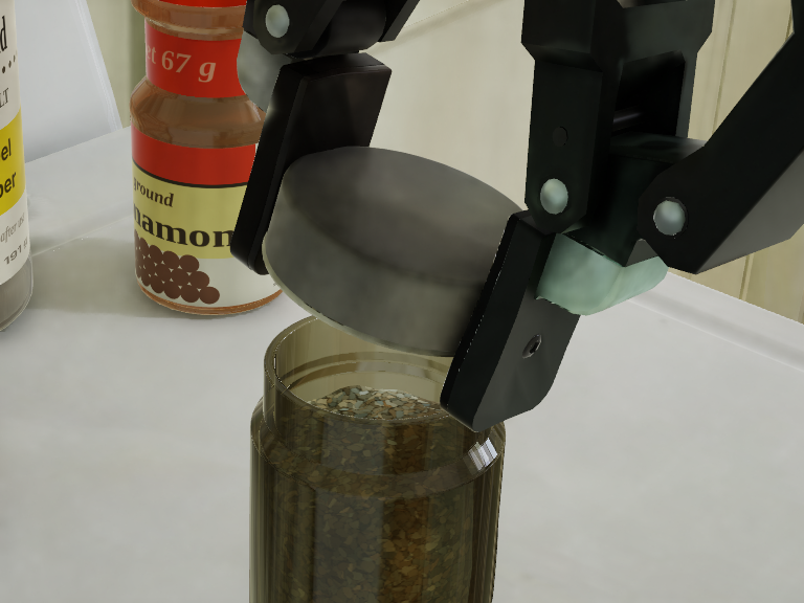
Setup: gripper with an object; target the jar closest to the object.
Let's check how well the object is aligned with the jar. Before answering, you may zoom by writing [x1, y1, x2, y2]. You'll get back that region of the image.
[60, 50, 520, 510]
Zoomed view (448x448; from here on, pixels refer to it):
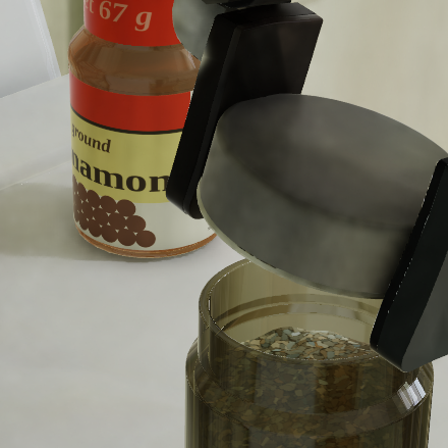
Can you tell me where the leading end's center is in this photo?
(325, 224)
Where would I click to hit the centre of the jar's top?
(312, 303)
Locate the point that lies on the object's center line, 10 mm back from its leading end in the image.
(341, 174)
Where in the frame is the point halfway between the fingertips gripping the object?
(311, 280)
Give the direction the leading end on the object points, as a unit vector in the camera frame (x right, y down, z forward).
[-0.28, 0.84, 0.47]
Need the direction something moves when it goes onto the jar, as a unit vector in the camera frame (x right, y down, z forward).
[-0.05, 0.88, 0.48]
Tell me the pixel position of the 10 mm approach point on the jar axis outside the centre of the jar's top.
(314, 251)
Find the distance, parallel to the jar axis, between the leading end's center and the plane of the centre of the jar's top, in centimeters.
1.30 cm
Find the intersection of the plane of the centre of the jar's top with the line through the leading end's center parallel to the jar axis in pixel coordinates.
(322, 291)
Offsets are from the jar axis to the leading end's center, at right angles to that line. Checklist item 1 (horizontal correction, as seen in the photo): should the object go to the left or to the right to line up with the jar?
Left
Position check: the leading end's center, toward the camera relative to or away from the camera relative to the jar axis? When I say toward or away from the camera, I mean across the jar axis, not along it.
away
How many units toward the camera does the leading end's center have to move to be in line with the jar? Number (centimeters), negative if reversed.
0.42
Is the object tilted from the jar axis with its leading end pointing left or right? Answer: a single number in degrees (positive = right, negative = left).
-13.5
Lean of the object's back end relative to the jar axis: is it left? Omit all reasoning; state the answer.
no
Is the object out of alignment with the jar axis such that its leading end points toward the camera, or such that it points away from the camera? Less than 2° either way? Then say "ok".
ok
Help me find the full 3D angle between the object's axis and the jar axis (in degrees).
13.5°
